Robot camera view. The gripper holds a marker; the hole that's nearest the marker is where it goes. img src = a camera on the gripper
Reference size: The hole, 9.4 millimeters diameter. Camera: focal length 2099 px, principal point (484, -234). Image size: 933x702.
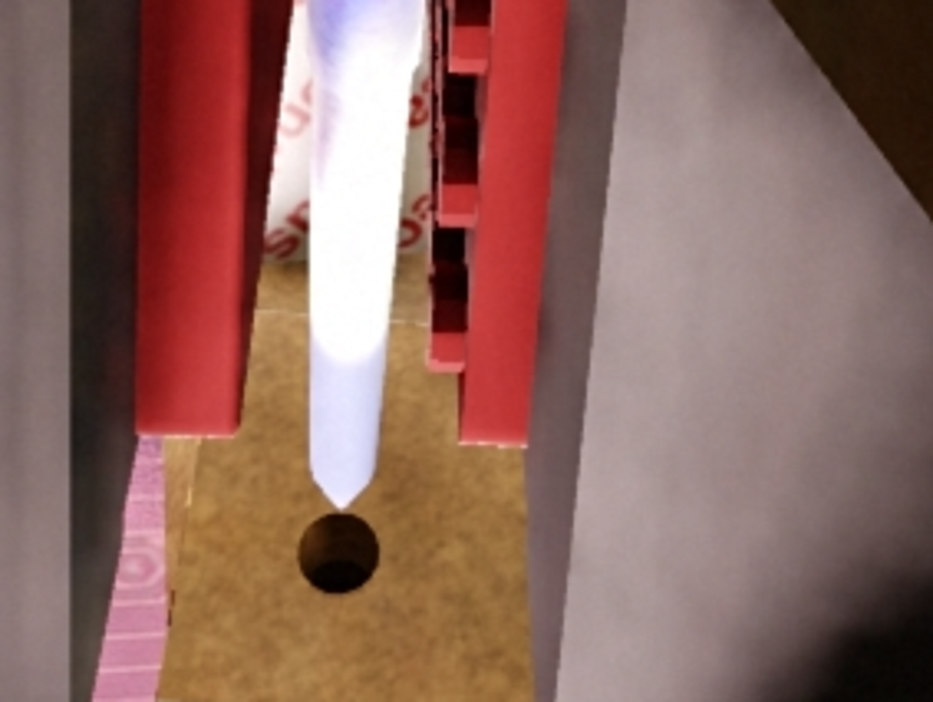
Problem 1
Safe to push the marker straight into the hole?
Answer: Not yet. Swing the marker's rear end 8° further from the camera, pivoting on its leading end. Shift the marker 1.3 mm nearer to the camera. Then slide it straight in.
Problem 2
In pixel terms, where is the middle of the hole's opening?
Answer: (338, 552)
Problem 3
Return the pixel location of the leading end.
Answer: (341, 500)
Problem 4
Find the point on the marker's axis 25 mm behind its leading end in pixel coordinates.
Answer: (344, 430)
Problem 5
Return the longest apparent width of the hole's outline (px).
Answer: 84
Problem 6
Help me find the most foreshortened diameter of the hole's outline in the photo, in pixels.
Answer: 80
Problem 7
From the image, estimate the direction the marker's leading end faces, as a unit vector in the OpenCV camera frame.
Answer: [-0.07, 0.57, 0.82]
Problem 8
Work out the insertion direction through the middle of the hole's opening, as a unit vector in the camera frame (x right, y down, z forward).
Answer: [-0.05, 0.68, 0.73]
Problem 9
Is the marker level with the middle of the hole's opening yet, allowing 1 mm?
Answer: no
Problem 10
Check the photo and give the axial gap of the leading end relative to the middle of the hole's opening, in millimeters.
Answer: 11.1
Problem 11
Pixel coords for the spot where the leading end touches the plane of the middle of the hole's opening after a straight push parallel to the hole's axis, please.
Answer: (341, 541)
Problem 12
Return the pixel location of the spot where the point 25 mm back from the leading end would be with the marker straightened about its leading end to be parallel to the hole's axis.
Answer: (340, 398)
